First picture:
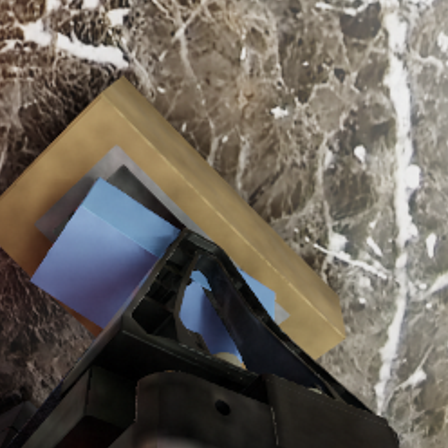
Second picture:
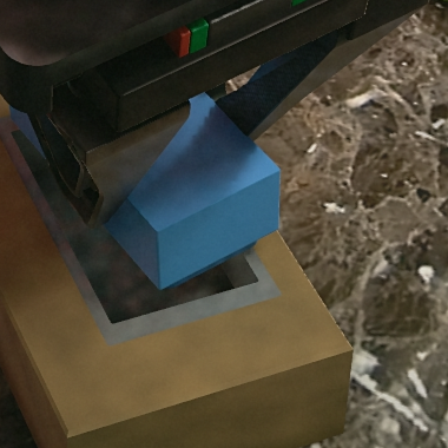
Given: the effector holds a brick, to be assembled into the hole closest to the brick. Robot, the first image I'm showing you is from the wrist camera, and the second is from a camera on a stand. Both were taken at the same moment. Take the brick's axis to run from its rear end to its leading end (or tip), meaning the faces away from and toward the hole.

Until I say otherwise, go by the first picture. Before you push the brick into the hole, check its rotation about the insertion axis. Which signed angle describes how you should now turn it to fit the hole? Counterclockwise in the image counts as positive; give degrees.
-11°
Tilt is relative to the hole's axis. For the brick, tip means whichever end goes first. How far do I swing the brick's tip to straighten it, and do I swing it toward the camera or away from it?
4°, away from the camera
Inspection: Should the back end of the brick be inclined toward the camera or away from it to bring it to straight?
The back end should be inclined 4° toward the camera.
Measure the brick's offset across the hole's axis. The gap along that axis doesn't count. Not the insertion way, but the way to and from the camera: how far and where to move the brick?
4.4 mm farther from the camera
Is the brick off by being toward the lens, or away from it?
Toward the lens, 4.4 mm.
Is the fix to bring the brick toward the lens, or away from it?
Away from the lens, 4.4 mm.
